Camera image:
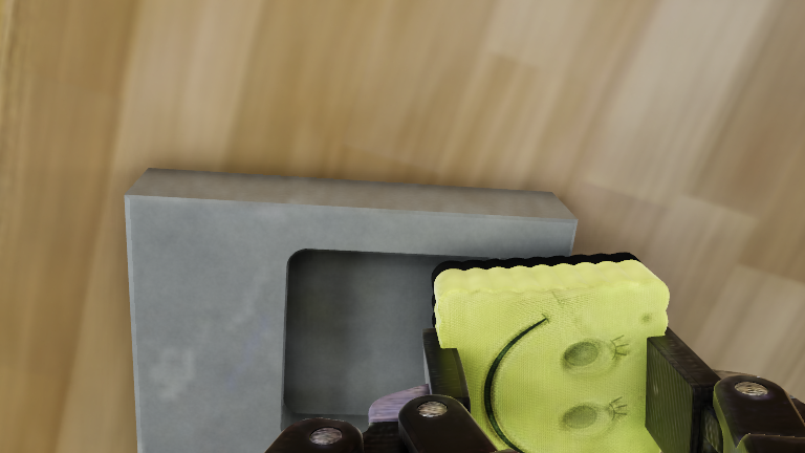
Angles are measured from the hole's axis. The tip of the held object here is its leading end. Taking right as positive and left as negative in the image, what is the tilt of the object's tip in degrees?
2°

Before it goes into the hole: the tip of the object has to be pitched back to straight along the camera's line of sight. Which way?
Toward the lens

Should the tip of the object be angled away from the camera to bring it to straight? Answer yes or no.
no

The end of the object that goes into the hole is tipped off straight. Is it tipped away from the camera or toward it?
away

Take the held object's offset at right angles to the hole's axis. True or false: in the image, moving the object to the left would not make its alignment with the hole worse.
True

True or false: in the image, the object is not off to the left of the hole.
True

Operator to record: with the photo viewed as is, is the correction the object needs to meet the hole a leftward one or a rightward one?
Leftward

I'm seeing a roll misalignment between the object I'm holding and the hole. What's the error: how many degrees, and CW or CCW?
7° CCW

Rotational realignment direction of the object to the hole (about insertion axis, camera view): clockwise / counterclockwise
clockwise
